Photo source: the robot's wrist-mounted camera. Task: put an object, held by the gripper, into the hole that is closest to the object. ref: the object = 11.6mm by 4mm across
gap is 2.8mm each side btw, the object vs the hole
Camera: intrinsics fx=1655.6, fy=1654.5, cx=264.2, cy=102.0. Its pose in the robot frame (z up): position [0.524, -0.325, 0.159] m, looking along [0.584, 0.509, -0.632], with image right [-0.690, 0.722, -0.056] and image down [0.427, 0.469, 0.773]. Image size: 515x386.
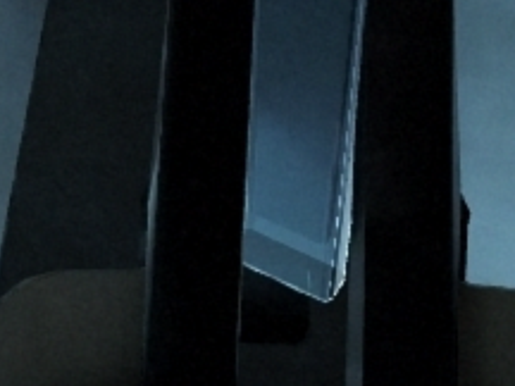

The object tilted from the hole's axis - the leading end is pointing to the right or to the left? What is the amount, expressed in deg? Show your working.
Leading end at (286, 269)
30 mm back along its center line: (301, 67)
If it were straight, that would be at (271, 74)
The difference has a component of 30.0 px to the right
At about 11.66 px/mm, that's 30.0 / 11.66 = 2.6 mm
Its back end leans asin(2.6 / 30) = 5° that way, so its leading end points to the left
Answer: Left, 5°
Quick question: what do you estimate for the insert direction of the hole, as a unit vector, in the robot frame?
[0.69, 0.73, 0.00]
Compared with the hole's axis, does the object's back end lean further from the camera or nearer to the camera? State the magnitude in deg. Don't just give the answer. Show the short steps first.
If it were straight, the object would be seen about 34° from end-on
It's seen about 35° from end-on
Its back end leans 35 - 34 = 1° further from the camera, so its leading end points nearer to the camera
Answer: Further, 1°
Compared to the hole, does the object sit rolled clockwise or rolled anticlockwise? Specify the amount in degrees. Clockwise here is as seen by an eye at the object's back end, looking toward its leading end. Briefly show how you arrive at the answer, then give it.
Across its leading end, its midline runs from (235, 245) to (337, 293)
Matched to the hole, that would run from (227, 265) to (344, 273)
So it's rolled about 25° clockwise
Answer: Clockwise, 25°
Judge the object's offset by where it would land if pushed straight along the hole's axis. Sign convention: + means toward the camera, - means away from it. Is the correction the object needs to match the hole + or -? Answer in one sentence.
The correction is -.
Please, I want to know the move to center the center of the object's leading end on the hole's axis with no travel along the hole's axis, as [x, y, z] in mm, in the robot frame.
[4.7, -4.5, 0.0]
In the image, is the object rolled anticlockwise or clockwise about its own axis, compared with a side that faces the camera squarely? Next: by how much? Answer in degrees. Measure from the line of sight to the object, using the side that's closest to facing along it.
Clockwise, 25°
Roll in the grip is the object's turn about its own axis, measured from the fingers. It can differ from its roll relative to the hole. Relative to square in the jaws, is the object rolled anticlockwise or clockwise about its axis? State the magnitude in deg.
Clockwise, 26°
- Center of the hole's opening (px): (225, 301)
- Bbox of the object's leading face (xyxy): [225, 231, 346, 308]
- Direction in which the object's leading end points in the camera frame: [-0.03, 0.65, 0.76]
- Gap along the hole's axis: 6.3 mm
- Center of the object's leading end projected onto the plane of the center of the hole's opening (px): (288, 303)
